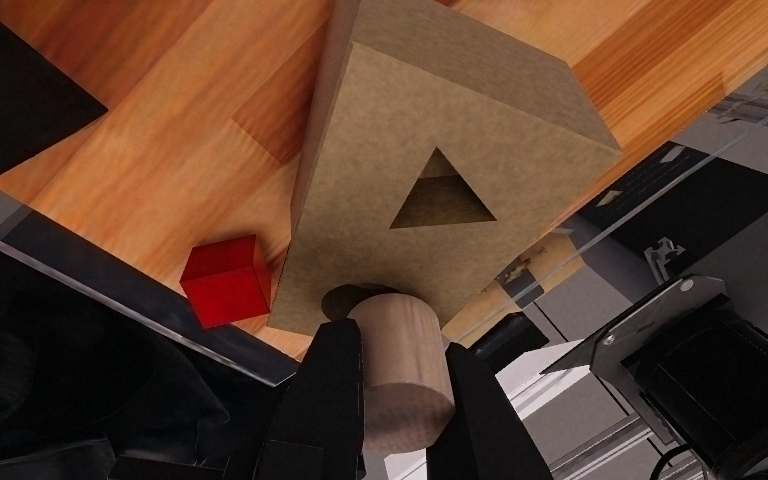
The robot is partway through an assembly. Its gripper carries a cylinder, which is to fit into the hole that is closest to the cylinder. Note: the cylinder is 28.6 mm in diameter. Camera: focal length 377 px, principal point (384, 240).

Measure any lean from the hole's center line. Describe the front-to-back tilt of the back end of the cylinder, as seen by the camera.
Leaning toward the camera

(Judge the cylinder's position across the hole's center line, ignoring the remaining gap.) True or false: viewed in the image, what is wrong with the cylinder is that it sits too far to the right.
True

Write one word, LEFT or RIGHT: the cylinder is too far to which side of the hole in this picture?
RIGHT

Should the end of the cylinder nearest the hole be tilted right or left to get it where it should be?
right

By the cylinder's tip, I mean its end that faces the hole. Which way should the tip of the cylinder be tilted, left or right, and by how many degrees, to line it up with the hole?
Right, 3 degrees

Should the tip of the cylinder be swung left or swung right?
It should be swung right.
